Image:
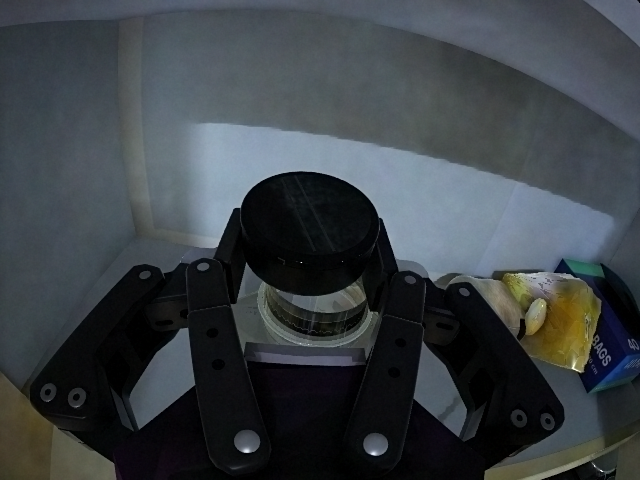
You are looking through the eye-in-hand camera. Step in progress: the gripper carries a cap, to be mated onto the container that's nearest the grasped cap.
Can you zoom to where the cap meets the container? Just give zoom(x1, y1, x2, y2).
zoom(120, 100, 390, 370)
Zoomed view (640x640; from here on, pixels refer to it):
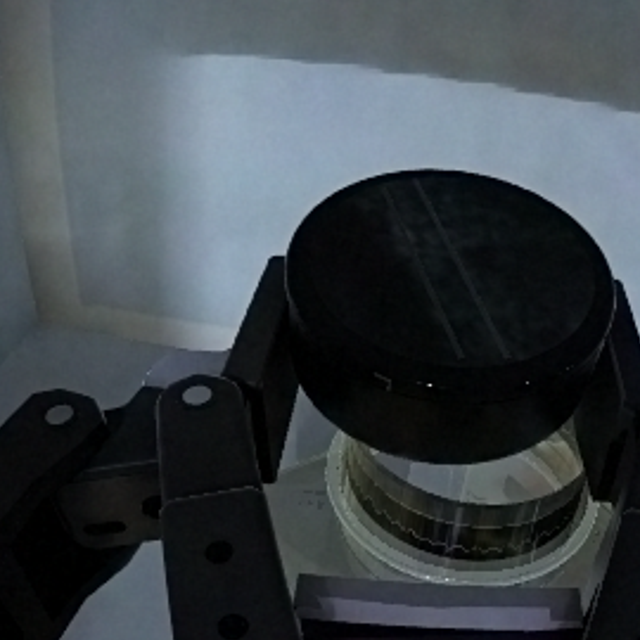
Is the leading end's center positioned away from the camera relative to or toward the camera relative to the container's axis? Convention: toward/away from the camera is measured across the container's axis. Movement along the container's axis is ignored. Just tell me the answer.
away
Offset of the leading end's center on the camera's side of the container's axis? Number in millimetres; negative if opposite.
-4
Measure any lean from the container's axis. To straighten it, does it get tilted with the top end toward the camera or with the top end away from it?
Top away
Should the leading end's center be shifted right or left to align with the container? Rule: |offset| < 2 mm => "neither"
right
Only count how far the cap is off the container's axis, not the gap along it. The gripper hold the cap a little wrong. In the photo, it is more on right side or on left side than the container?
Left side
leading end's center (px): (441, 340)
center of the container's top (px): (476, 413)
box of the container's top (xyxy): [346, 337, 603, 511]
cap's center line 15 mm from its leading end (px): (451, 278)
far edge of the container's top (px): (486, 339)
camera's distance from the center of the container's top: 13.4 cm
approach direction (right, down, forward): [-0.14, 0.82, 0.56]
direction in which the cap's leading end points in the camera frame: [-0.14, 0.69, 0.71]
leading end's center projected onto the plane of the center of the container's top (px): (433, 393)
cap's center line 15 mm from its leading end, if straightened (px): (452, 268)
